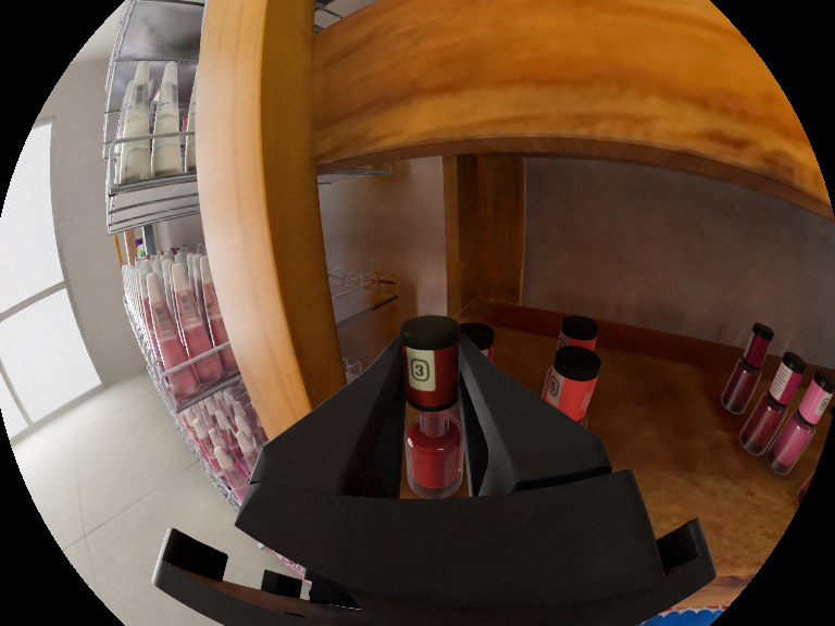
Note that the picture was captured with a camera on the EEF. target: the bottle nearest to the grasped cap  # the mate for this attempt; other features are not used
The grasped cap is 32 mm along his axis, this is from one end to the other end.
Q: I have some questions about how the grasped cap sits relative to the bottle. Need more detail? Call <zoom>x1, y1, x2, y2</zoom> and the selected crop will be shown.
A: <zoom>340, 290, 490, 440</zoom>
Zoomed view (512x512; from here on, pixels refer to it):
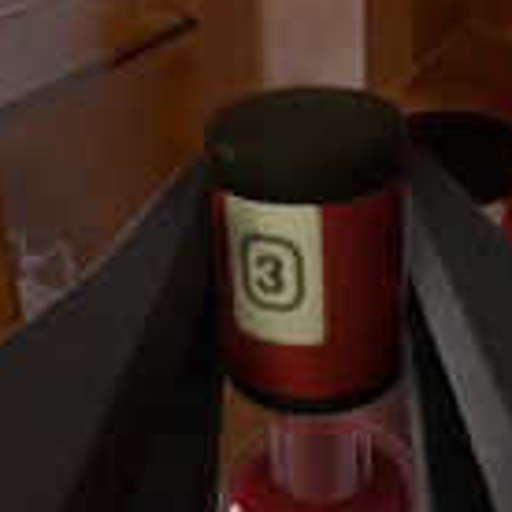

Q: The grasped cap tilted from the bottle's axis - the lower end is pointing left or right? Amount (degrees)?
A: 1° right

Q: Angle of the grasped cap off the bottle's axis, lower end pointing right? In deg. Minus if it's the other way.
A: 1

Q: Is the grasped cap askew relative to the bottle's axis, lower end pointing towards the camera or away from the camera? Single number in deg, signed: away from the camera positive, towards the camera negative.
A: -5

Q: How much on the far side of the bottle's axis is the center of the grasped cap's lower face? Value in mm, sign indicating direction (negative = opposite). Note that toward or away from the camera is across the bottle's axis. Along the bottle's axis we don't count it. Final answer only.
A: -1.8

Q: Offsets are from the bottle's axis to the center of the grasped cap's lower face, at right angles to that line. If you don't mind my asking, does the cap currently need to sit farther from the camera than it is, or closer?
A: farther
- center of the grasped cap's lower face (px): [315, 361]
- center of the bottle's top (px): [320, 405]
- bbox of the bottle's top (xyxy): [270, 373, 372, 440]
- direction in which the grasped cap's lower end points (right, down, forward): [0.06, 0.95, 0.31]
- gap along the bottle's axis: 8.7 mm
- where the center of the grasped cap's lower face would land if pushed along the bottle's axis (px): [316, 414]
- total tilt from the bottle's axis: 5°
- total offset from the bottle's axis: 1.8 mm
